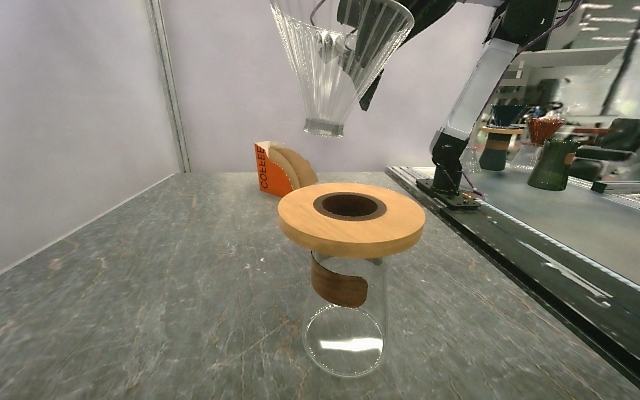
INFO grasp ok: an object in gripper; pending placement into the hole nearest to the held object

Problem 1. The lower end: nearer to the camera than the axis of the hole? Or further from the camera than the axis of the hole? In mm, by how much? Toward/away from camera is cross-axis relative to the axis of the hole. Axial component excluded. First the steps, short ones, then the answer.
Lower end at (323, 133), hole at (349, 204)
Gap along the axis ≈ 56.2 mm
Pushed straight in, it lands at (321, 198)
Its miss has a component of 4.3 px further from the camera
Scale that way ≈ 0.44 px/mm
Offset = 4.3 / 0.44 = 9.8 mm
=> 9.8 mm further

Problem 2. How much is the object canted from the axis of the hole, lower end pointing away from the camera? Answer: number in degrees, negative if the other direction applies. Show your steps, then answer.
If it were straight, the object would be seen about 83° from end-on
It's seen about 82° from end-on
Its rear end leans 83 - 82 = 1° nearer to the camera, so its lower end points further from the camera
=> 1

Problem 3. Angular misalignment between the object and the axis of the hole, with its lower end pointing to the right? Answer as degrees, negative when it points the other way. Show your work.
Lower end at (323, 133)
50 mm back along its center line: (333, 64)
If it were straight, that would be at (324, 63)
The difference has a component of 9.3 px to the right
At about 1.38 px/mm, that's 9.3 / 1.38 = 6.7 mm
Its rear end leans asin(6.7 / 50) = 8° that way, so its lower end points to the left
=> -8

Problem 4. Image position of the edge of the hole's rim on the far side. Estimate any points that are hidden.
(348, 194)

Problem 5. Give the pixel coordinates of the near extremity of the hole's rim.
(350, 216)

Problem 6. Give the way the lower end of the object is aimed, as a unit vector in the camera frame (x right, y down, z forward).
[-0.15, 0.91, 0.39]
